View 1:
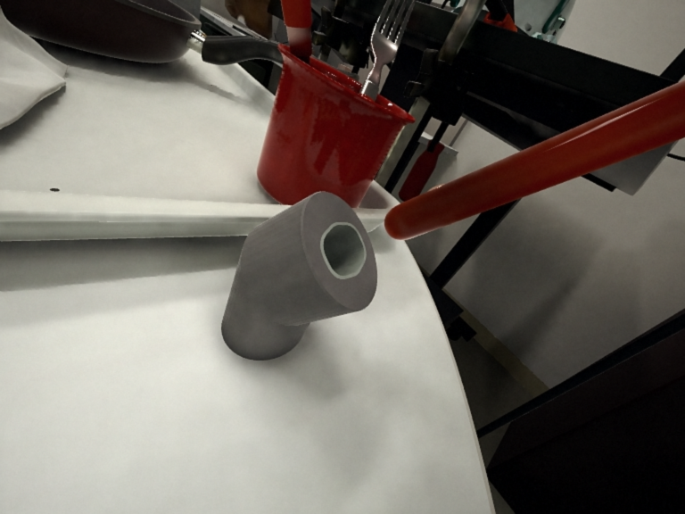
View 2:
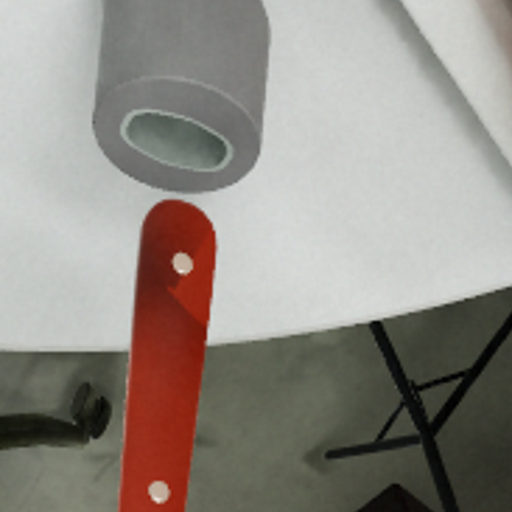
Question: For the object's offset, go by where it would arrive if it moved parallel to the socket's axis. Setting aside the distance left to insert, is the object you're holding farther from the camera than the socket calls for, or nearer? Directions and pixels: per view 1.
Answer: Farther
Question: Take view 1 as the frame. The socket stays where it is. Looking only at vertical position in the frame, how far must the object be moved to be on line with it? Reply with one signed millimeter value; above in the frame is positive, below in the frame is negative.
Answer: -1.3 mm
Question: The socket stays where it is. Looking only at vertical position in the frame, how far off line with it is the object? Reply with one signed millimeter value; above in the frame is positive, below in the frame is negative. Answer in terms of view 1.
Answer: +1.3 mm
